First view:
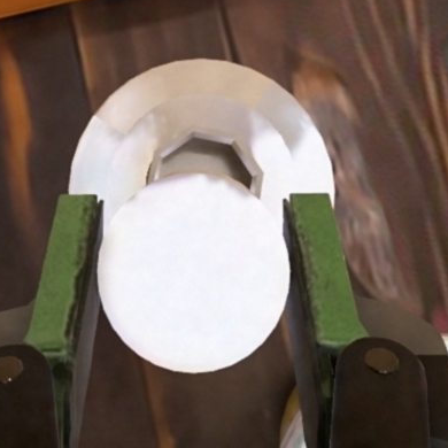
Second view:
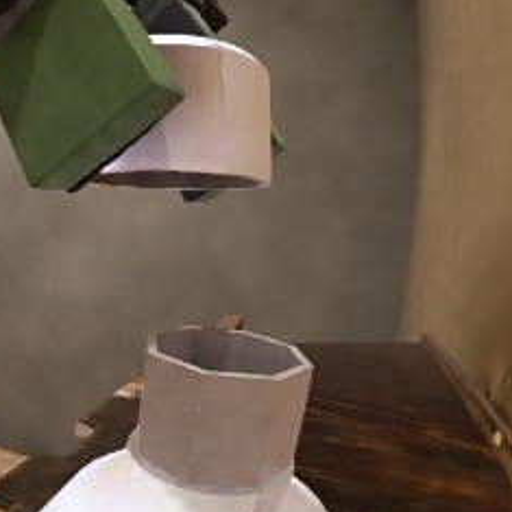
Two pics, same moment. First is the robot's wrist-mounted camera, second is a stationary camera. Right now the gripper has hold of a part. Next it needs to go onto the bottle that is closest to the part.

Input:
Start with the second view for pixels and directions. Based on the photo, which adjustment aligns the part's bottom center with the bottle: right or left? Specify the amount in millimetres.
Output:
Right, 11.5 mm
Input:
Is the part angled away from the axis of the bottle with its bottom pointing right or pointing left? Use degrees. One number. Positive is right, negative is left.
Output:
+3
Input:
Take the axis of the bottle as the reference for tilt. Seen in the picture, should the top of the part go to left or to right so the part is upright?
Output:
right
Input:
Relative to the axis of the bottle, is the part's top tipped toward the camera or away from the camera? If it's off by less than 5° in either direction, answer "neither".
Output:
neither
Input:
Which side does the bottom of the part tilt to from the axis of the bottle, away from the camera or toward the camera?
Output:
Toward
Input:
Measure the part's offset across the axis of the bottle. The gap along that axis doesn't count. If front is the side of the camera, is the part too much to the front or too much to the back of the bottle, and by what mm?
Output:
Too much to the back, 8.2 mm.
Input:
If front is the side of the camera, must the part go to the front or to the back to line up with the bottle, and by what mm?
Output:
To the front, 8.2 mm.
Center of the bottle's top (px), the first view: x=204, y=185
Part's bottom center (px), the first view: x=195, y=256
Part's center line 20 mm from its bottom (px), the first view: x=193, y=272
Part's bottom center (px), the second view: x=171, y=181
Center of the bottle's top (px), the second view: x=227, y=348
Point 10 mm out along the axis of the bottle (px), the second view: x=235, y=286
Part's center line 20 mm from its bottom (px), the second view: x=170, y=68
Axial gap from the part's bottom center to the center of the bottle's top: 25.2 mm
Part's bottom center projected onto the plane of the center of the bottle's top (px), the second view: x=160, y=328
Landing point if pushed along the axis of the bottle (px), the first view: x=194, y=249
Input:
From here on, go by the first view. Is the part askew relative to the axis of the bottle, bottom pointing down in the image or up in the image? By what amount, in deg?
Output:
Up, 4°
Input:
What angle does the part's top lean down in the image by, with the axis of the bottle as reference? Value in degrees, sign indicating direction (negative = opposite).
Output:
+4
